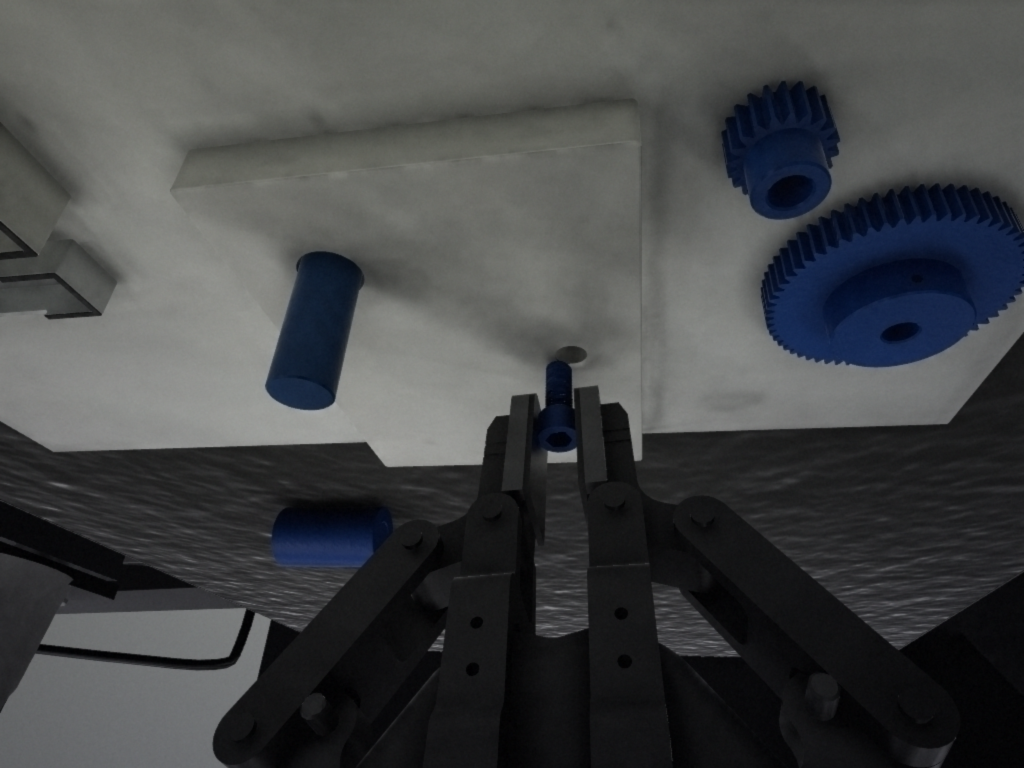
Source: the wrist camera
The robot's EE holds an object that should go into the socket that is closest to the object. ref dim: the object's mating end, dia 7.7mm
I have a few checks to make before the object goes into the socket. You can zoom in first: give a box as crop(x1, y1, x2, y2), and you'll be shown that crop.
crop(460, 320, 640, 500)
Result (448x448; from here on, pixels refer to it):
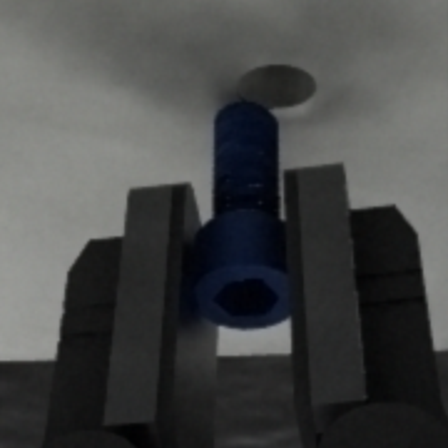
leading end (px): (246, 122)
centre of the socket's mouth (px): (277, 88)
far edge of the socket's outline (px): (276, 108)
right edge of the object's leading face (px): (279, 122)
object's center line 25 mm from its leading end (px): (246, 287)
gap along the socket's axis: 2.3 mm
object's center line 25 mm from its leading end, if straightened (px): (243, 310)
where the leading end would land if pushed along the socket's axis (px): (246, 106)

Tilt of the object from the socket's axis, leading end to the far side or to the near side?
far side

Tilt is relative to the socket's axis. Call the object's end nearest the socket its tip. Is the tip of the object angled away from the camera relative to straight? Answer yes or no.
yes

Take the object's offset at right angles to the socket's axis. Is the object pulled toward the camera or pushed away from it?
pushed
